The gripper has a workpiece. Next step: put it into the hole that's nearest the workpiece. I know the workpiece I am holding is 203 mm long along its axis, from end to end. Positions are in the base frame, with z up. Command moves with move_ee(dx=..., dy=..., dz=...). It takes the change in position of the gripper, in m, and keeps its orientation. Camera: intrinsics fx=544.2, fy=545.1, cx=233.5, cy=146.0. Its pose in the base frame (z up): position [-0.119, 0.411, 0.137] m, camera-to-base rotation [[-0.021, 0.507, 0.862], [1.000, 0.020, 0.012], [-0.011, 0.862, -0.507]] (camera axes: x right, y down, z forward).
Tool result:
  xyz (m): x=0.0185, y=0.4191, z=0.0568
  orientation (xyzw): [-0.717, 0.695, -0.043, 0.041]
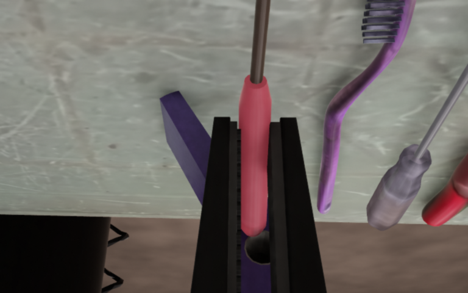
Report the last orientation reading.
[-0.717, 0.695, -0.043, 0.041]

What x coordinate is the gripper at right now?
0.0185 m

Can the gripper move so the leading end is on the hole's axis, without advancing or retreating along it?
move_ee(dx=0.0000, dy=0.0038, dz=0.0063)
